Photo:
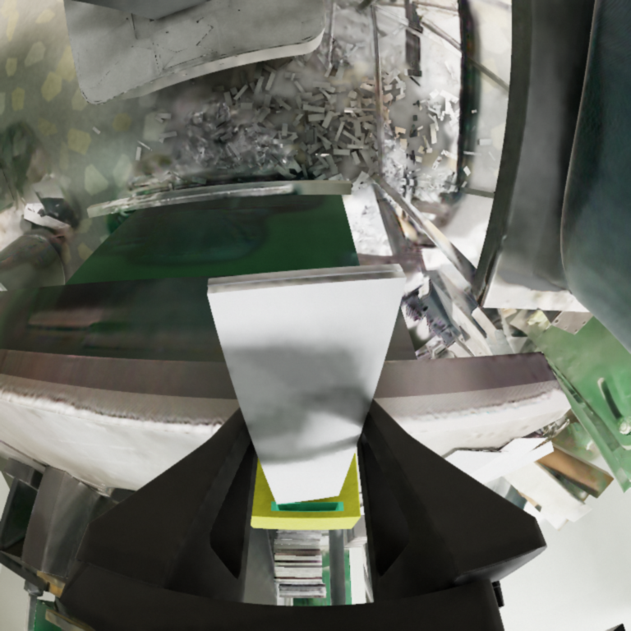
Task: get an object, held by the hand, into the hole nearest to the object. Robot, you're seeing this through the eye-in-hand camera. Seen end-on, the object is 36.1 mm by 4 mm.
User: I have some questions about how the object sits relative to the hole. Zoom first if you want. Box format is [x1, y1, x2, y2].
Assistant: [220, 390, 400, 570]
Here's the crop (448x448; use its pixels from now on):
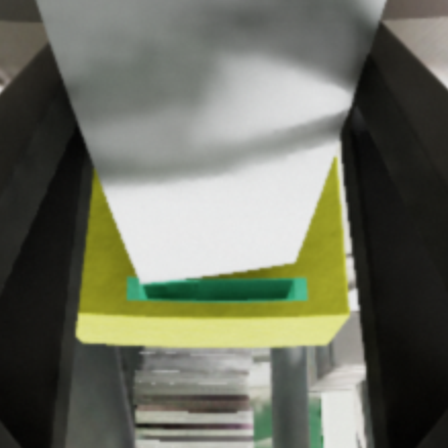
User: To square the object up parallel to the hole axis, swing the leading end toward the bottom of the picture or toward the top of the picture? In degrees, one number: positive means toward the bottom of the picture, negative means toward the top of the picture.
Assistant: 1
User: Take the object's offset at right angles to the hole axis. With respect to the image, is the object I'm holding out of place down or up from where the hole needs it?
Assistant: up
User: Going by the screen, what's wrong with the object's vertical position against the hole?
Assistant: It's high
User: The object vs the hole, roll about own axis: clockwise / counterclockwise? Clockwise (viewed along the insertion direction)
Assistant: counterclockwise
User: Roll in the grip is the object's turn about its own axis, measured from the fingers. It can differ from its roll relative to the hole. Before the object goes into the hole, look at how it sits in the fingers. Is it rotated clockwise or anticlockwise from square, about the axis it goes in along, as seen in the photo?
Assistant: It's rotated anticlockwise from square.
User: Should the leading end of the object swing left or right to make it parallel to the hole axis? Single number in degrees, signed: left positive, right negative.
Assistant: 0
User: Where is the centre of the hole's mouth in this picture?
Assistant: [217, 290]
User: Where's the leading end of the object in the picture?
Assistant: [216, 266]
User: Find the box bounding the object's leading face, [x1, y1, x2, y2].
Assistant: [138, 247, 295, 283]
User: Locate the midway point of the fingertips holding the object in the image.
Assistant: [217, 42]
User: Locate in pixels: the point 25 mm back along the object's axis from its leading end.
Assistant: [216, 238]
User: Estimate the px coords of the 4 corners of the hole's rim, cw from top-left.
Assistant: [139, 279], [294, 279], [295, 299], [138, 298]
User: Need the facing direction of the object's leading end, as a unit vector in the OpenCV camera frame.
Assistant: [-0.02, 0.73, 0.68]
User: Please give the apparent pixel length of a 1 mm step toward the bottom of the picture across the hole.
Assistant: 3.8
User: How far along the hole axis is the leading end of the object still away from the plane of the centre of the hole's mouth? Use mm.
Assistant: Unclear from nearly end-on: roughly 0 to 13 mm. A side view would help.
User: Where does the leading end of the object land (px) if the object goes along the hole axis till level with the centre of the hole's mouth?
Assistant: [216, 275]
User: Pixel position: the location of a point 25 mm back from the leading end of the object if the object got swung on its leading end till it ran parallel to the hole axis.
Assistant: [216, 236]
